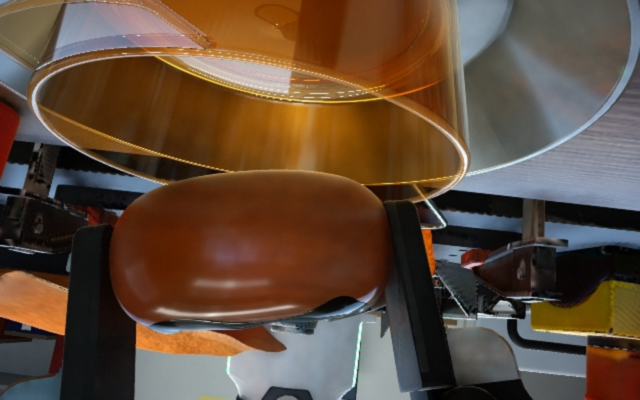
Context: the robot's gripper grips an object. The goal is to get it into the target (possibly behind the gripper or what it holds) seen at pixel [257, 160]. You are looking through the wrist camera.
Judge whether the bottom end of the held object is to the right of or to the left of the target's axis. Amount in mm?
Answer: 1 mm right
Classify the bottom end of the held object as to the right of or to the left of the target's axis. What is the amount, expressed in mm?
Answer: 1 mm right
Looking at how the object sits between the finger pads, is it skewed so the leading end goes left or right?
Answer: Right
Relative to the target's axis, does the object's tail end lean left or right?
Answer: Right
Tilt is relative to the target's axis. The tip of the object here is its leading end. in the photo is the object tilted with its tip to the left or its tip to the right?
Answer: left
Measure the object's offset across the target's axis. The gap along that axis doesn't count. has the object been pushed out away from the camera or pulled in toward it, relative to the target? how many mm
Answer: pushed out away from the camera, 9 mm
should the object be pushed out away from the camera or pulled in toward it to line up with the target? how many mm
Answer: pulled in toward the camera, 9 mm
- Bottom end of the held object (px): (258, 192)
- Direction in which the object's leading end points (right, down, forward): [-0.06, -0.98, 0.21]
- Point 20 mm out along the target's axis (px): (243, 255)
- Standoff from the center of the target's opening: 4 mm
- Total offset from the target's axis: 9 mm
